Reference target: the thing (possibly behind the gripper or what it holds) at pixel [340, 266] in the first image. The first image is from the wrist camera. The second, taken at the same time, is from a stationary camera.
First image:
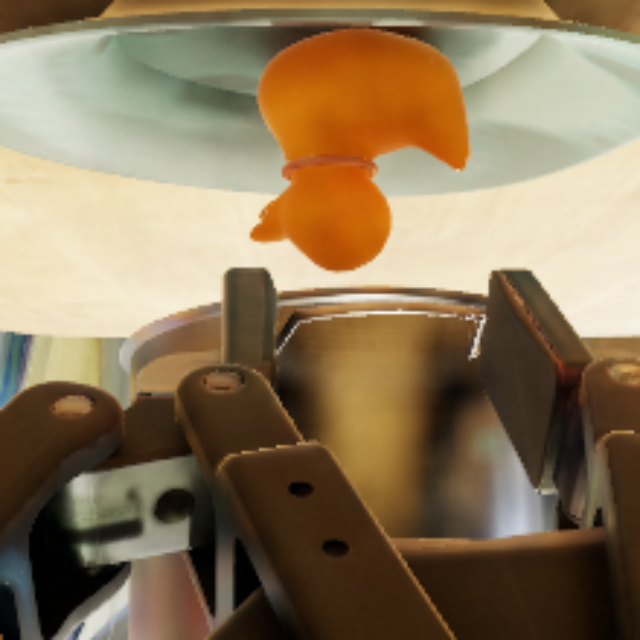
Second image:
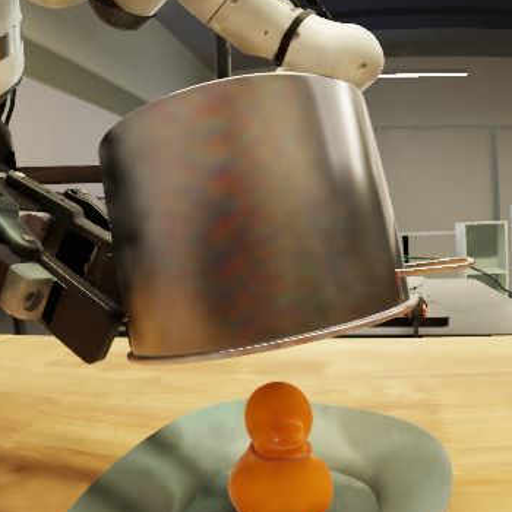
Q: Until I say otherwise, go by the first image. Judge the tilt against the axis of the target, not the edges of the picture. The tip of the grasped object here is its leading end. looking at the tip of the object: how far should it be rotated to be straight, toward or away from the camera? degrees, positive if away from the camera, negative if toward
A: -10°
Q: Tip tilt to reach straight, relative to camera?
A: 10° toward the camera.
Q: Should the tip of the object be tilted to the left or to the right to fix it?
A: The tip should be tilted to the right.
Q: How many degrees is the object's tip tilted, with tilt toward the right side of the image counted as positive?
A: -2°
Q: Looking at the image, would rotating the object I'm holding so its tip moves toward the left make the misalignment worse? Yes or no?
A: Yes
